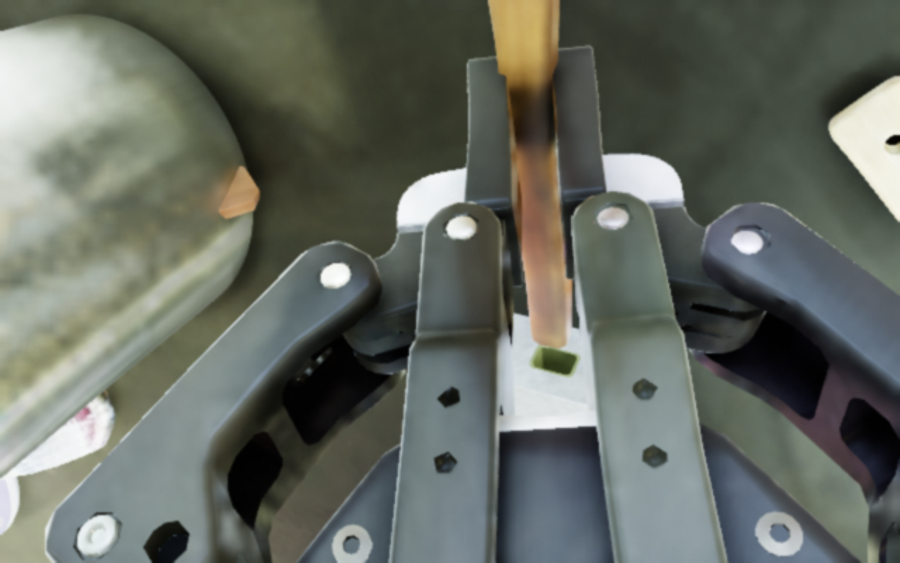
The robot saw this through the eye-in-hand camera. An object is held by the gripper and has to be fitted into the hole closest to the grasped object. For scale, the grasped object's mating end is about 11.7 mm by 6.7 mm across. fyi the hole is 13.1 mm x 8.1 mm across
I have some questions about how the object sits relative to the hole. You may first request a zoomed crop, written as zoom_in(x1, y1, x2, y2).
zoom_in(460, 240, 650, 430)
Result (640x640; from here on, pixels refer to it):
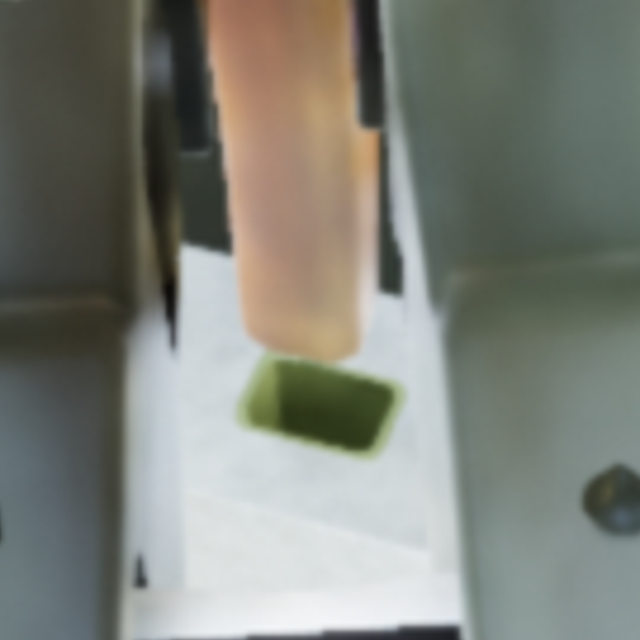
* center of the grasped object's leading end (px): (310, 331)
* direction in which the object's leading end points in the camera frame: [0.13, 0.43, 0.90]
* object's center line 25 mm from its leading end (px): (302, 222)

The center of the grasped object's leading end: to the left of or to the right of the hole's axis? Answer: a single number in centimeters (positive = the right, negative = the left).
-0.04

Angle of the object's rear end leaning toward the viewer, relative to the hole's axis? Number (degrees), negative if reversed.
12

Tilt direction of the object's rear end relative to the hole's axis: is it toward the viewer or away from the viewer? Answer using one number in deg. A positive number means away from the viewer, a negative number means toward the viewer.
-12
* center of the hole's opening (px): (320, 404)
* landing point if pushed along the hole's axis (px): (316, 402)
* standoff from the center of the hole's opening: 1.21 cm

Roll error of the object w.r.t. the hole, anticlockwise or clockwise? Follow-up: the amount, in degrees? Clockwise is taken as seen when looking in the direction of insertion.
5 degrees anticlockwise
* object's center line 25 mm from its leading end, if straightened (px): (296, 170)
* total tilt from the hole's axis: 12 degrees
